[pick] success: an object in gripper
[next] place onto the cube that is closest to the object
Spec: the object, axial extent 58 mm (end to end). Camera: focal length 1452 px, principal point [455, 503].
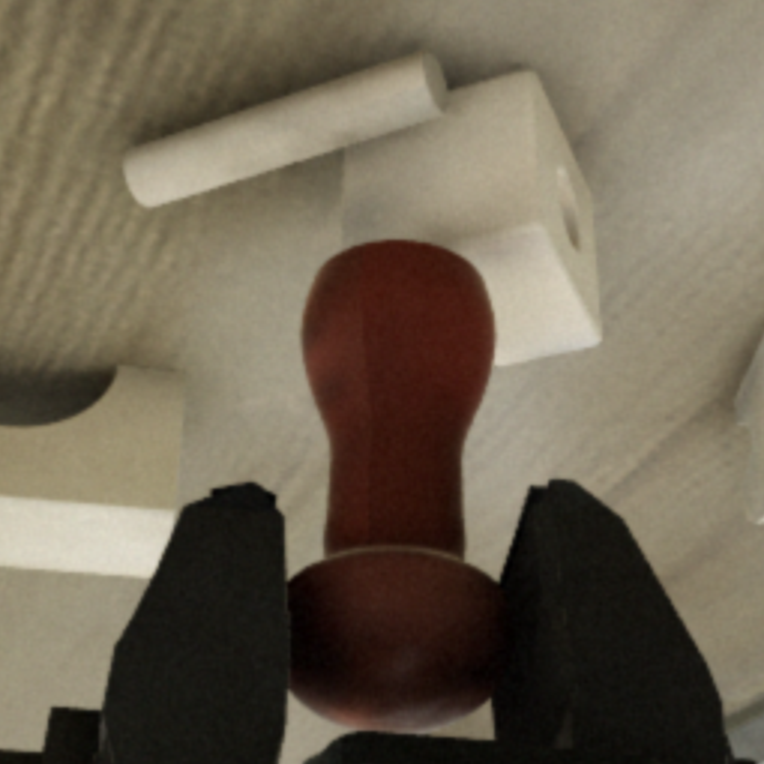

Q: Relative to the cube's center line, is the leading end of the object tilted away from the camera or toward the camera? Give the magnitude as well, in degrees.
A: 0 degrees
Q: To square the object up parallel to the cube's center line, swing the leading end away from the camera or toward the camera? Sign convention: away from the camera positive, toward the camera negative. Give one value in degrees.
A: 0
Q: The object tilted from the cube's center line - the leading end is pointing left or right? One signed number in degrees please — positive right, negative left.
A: 1
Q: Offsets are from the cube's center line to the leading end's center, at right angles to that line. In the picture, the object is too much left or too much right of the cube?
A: Too much left
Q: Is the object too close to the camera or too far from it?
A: Too close
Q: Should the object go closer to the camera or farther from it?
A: Farther
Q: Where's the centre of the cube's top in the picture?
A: [476, 315]
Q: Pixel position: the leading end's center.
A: [399, 290]
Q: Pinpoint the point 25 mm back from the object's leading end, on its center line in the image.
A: [396, 461]
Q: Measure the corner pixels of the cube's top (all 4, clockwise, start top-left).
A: [337, 279], [542, 230], [604, 349], [420, 388]
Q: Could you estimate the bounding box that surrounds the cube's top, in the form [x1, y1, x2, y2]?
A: [337, 230, 604, 388]
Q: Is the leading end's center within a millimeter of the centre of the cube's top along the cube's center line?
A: no
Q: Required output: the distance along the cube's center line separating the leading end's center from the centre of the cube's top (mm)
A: 6.6
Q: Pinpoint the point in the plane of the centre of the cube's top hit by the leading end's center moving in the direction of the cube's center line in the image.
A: [399, 248]
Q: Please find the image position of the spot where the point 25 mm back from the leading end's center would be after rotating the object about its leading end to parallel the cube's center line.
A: [398, 461]
